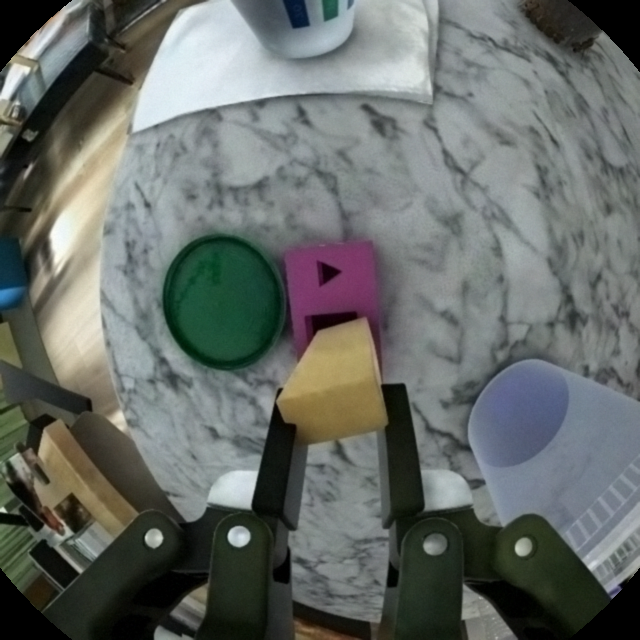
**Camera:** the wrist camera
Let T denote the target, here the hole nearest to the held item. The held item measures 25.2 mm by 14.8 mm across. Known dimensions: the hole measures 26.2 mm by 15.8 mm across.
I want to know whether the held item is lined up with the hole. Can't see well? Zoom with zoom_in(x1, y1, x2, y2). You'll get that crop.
zoom_in(260, 280, 440, 460)
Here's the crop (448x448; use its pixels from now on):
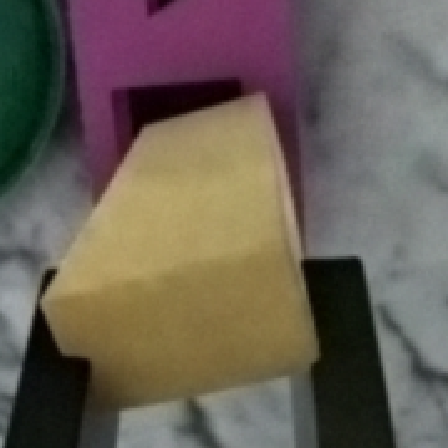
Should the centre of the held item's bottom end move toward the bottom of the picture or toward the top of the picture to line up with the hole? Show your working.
Leading end at [213, 143], hole at [178, 122]
Gap along the axis ≈ 2.2 mm
Pushed straight in, it lands at [214, 140]
Its miss has a component of 17.6 px toward the bottom of the picture
Scale that way ≈ 4.84 px/mm
Offset = 17.6 / 4.84 = 3.6 mm
Final answer: Up
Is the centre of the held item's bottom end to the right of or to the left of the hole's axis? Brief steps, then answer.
Leading end at [213, 143], hole at [178, 122]
Gap along the axis ≈ 2.2 mm
Pushed straight in, it lands at [214, 140]
Its miss has a component of 35.5 px right
Scale that way ≈ 4.97 px/mm
Offset = 35.5 / 4.97 = 7.1 mm
Final answer: Right
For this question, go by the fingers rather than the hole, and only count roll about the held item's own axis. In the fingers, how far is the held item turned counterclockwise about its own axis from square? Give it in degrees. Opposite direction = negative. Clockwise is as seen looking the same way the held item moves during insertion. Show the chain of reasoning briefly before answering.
Across its leading end, its midline runs from [153, 160] to [274, 125]
Square in the fingers, that would run from [150, 144] to [277, 142]
So it's rolled about 15° counterclockwise
Final answer: 15
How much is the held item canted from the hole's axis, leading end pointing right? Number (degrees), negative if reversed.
1
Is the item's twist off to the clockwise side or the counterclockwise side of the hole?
counterclockwise
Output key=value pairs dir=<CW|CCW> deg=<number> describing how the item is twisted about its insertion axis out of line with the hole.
dir=CCW deg=12
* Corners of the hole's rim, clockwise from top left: [110, 89], [240, 77], [246, 154], [119, 164]
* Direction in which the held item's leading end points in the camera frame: [0.13, -0.20, 0.97]
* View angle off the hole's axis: 13 degrees
